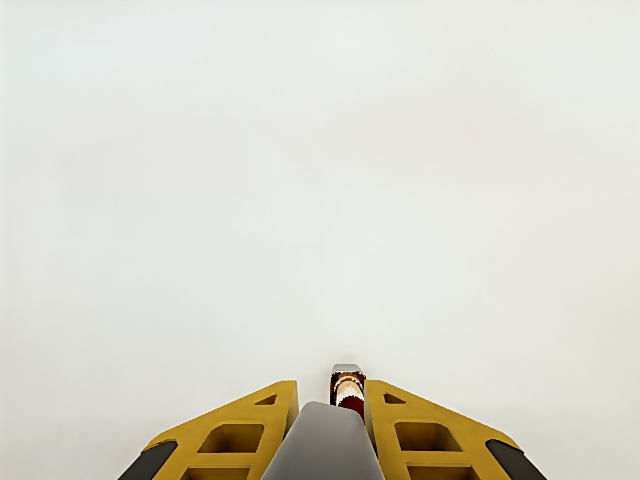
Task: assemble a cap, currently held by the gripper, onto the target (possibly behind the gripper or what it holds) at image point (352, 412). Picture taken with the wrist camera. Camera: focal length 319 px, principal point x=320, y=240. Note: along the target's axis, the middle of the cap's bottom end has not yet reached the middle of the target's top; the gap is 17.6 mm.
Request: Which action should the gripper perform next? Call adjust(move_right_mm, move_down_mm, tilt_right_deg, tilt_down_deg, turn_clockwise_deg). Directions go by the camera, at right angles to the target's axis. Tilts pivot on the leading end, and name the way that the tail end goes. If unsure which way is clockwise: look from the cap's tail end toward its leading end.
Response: adjust(6.3, -2.3, -1, 2, 0)

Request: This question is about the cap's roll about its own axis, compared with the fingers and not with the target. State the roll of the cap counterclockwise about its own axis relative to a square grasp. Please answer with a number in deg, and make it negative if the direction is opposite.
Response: -11.2

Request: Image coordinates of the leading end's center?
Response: x=328, y=440

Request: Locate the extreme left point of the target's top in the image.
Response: x=335, y=412

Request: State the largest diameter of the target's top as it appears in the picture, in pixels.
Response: 37

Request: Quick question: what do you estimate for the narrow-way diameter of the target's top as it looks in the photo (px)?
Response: 32

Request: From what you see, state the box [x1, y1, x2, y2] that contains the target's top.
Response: [335, 394, 368, 431]

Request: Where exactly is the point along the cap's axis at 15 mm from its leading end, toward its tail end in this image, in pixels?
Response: x=326, y=462

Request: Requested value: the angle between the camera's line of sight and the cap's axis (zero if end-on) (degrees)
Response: 13.1

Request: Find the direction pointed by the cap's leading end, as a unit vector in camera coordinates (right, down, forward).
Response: [0.05, 0.33, 0.94]

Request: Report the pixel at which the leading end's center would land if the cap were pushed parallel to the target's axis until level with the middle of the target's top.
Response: x=330, y=421

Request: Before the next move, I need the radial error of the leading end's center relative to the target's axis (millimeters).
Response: 6.8
